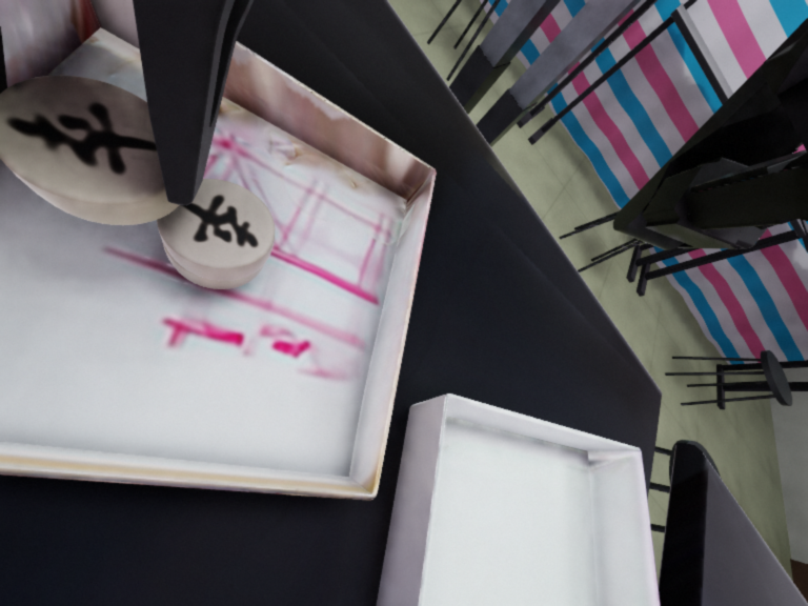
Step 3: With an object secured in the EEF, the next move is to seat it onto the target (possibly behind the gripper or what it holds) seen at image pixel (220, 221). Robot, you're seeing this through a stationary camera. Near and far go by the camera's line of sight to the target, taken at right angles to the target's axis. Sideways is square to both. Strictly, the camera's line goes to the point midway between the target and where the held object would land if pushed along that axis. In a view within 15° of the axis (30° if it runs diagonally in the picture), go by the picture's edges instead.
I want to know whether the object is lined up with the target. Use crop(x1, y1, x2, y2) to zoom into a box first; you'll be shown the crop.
crop(0, 0, 470, 470)
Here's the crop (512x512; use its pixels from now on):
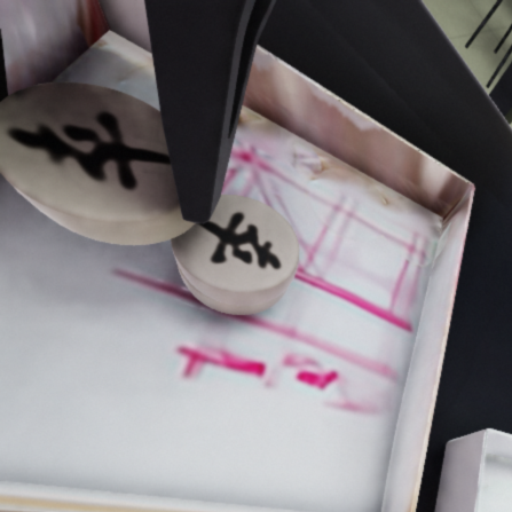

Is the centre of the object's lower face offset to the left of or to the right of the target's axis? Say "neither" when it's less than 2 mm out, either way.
Left

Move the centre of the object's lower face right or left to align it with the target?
Right

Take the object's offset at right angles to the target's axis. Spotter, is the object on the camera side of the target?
No

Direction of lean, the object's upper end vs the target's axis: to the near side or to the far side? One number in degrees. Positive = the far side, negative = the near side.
-3

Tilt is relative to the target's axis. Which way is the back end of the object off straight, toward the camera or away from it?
Toward the camera, by 3°.

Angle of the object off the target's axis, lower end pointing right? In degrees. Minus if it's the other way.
1
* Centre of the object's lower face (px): (126, 185)
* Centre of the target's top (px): (240, 241)
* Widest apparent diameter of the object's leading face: 184 px
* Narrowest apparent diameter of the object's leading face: 118 px
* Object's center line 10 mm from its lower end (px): (104, 151)
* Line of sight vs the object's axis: 33°
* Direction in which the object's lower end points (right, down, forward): [-0.49, 0.20, 0.85]
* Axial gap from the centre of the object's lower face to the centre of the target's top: 4.7 mm
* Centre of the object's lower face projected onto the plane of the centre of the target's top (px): (134, 200)
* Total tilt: 4°
